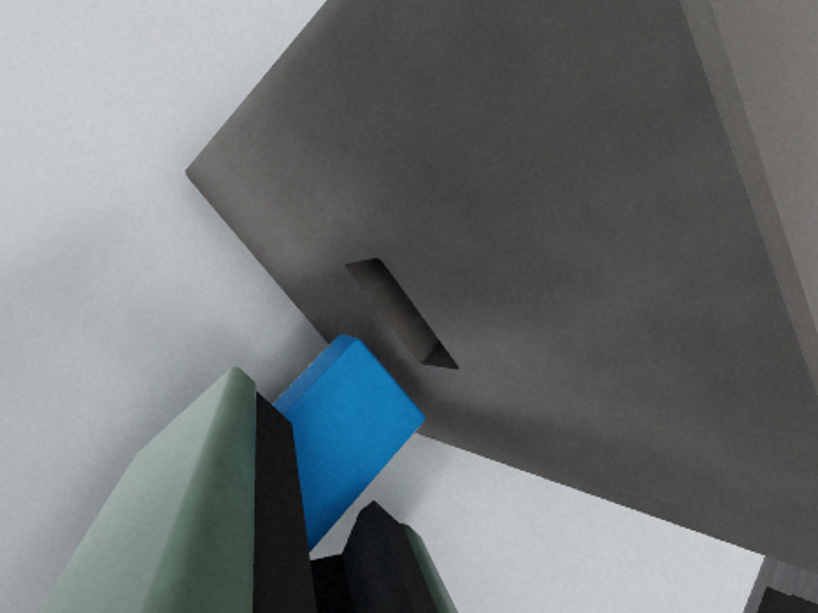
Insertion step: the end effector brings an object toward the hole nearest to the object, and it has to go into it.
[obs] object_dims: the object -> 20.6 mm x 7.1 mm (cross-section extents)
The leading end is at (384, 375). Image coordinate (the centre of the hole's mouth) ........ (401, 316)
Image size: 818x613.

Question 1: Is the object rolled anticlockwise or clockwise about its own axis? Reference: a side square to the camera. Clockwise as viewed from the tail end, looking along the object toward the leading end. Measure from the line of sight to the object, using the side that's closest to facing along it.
clockwise
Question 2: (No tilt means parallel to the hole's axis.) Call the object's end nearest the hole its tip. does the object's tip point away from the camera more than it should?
no
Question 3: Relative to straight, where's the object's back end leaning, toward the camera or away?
It's leaning away from the camera.
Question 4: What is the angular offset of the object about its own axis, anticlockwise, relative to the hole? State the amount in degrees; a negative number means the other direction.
2
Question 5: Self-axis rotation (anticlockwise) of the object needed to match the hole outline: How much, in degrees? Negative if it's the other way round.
-2
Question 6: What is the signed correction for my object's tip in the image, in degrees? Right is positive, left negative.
-4°
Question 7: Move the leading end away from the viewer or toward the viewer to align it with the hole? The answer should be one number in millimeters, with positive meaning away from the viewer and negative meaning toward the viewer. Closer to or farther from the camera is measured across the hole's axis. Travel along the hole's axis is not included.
-15
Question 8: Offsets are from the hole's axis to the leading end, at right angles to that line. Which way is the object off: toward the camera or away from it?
Away from the camera, 15 mm.
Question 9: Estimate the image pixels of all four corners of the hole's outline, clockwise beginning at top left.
(342, 263), (379, 257), (461, 370), (419, 363)
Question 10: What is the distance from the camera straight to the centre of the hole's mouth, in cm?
6.8 cm
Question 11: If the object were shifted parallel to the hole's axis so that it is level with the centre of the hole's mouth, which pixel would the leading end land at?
(395, 360)
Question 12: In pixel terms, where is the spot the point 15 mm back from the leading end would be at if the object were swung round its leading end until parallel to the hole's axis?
(332, 441)
